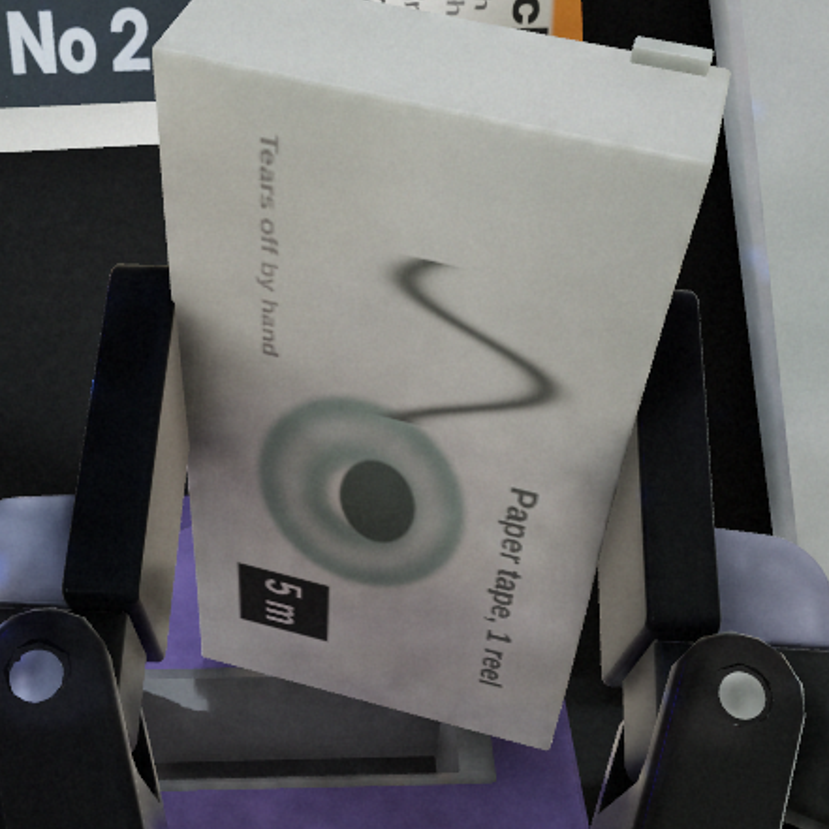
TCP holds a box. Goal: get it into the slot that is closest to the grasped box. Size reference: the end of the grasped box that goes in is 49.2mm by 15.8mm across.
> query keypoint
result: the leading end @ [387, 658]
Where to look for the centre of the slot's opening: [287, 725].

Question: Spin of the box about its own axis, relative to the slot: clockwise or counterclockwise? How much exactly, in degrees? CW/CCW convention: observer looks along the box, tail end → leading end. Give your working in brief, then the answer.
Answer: Across its leading end, its midline runs from [221, 614] to [559, 703]
Matched to the slot, that would run from [210, 661] to [560, 654]
So it's rolled about 19° clockwise
So: clockwise, 19°
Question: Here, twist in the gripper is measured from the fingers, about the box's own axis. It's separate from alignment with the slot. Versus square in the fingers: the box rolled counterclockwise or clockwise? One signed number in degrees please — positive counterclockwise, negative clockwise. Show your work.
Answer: Across its leading end, its midline runs from [221, 614] to [559, 703]
Square in the fingers, that would run from [211, 648] to [561, 668]
So it's rolled about 14° clockwise
So: -14
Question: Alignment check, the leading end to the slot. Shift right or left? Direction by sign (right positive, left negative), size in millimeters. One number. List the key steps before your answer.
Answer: Leading end at [387, 658], slot at [287, 725]
Gap along the axis ≈ 19.2 mm
Pushed straight in, it lands at [378, 732]
Its miss has a component of 91.5 px right
Scale that way ≈ 6.65 px/mm
Offset = 91.5 / 6.65 = 13.8 mm
So: -13.8
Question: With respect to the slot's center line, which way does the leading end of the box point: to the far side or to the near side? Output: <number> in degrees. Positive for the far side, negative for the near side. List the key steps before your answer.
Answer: Leading end at [387, 658]
50 mm back along its center line: [413, 405]
If it were straight, that would be at [415, 399]
The difference has a component of 6.0 px to the near side
At about 6.16 px/mm, that's 6.0 / 6.16 = 1.0 mm
Its tail end leans asin(1.0 / 50) = 1° that way, so its leading end points to the far side
So: 1
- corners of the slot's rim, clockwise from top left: [121, 679], [449, 673], [460, 772], [112, 781]
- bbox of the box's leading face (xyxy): [201, 572, 569, 753]
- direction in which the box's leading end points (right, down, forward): [-0.05, 0.69, 0.72]
